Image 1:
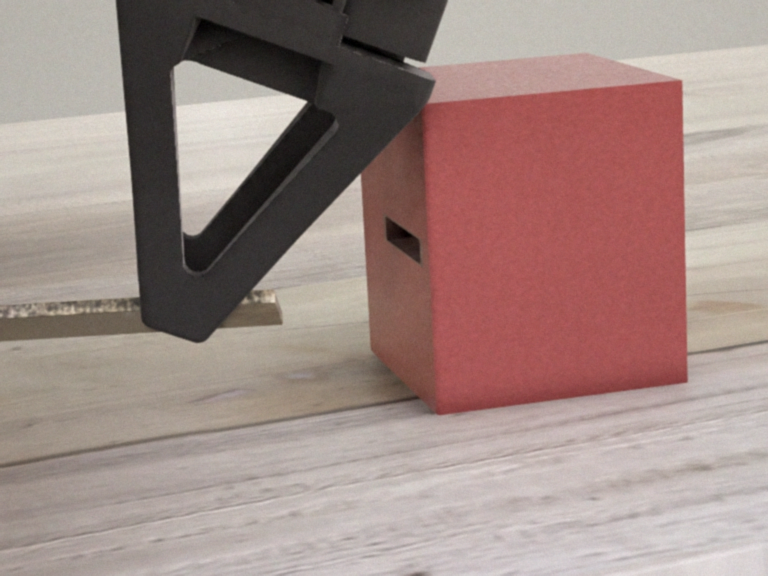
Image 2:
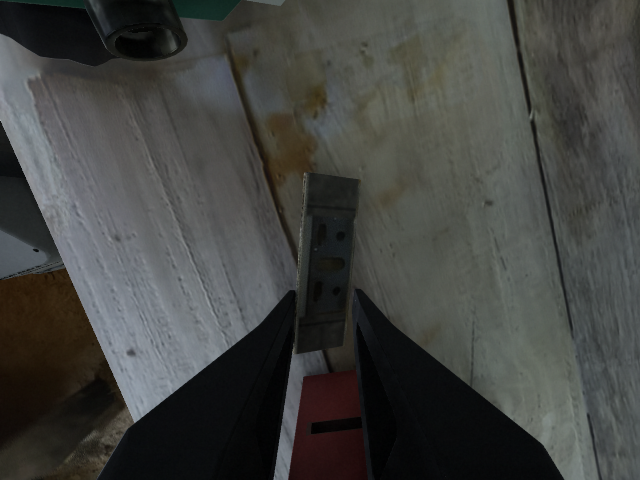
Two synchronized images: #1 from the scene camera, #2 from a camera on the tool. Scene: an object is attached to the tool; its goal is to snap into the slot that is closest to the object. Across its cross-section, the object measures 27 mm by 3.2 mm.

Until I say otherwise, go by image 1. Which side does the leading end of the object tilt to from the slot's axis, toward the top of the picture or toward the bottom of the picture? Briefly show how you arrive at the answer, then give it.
Leading end at [278, 307]
50 mm back along its center line: [58, 320]
If it were straight, that would be at [56, 333]
The difference has a component of 11.8 px toward the top of the picture
At about 4.48 px/mm, that's 11.8 / 4.48 = 2.6 mm
Its rear end leans asin(2.6 / 50) = 3° that way, so its leading end points toward the bottom of the picture
=> down
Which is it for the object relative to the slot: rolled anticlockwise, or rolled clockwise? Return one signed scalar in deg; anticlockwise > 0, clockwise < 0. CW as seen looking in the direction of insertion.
+25
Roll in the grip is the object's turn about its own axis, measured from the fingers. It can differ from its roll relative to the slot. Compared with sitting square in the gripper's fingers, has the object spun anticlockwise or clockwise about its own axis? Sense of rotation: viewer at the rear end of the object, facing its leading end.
anticlockwise
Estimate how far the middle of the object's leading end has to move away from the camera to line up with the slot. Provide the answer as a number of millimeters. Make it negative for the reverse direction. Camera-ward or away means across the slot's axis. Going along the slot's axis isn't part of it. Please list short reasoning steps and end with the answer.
Image 1: leading end at [278, 307], slot at [402, 239]
Image 2: leading end at [319, 348], slot at [343, 424]
Let g be the gap along the axis, d the offset away from image 1's camera, and s the offset downward in image 1
s ≈ 12.2 mm
In image 1 it looks 29.4 mm out along the axis: 0.97 g + 0.25 d = 29.4
In image 2 it looks -4.9 mm across the axis (right is positive): 0.99 d - 0.14 s = -4.9
Solving: g = 31.1 mm, d = -3.2 mm
=> +3.2
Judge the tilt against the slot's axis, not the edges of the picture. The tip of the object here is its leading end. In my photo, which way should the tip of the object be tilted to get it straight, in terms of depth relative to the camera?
Away from the camera
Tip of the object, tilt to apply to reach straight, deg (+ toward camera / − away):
-14°
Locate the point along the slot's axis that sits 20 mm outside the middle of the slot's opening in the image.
[318, 248]
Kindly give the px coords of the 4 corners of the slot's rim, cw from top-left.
[385, 215], [419, 239], [420, 264], [386, 239]
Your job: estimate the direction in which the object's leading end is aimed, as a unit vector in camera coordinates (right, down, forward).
[1.00, -0.06, 0.00]
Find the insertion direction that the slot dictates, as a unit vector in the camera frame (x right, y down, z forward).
[0.96, -0.11, 0.24]
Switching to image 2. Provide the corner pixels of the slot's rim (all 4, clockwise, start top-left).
[311, 422], [374, 415], [377, 426], [310, 434]
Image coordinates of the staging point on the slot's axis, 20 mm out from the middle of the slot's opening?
[336, 384]
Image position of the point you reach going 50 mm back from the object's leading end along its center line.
[327, 247]
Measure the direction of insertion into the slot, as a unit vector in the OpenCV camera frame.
[0.17, 0.98, 0.12]
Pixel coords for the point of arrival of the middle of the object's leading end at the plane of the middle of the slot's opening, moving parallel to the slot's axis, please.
[330, 406]
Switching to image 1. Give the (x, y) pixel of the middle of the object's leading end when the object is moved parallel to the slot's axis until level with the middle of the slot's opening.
[411, 291]
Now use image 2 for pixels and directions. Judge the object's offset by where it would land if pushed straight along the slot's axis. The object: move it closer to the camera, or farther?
Closer
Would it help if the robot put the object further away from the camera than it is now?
No
